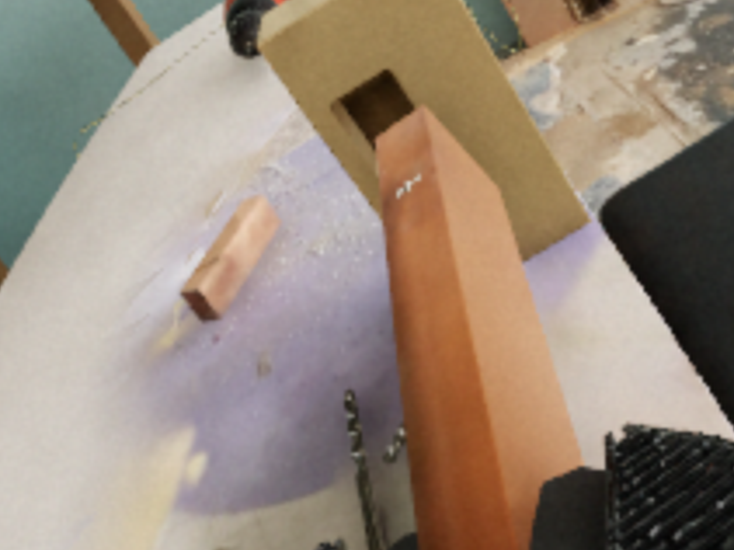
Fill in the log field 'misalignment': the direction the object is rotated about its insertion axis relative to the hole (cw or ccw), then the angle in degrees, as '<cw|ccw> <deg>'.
ccw 7
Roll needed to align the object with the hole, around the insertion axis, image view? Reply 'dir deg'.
cw 7
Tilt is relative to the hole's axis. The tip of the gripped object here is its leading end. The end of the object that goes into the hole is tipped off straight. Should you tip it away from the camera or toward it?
away
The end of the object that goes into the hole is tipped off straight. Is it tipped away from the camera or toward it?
toward
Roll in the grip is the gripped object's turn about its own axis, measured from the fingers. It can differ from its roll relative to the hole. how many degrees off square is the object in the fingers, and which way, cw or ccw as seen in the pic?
8° ccw
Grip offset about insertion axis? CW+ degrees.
-8°
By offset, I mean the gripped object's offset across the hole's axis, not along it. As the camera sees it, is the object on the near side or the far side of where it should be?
the far side
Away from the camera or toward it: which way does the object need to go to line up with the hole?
toward
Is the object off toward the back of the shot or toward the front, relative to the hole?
Toward the back
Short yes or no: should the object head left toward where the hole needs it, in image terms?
Yes
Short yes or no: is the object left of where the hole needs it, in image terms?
No
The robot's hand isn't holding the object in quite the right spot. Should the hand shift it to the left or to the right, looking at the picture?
It should shift it to the left.
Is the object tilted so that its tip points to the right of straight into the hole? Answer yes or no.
yes
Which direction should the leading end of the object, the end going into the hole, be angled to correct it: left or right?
left
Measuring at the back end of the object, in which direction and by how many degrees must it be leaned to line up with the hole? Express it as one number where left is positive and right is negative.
-4°
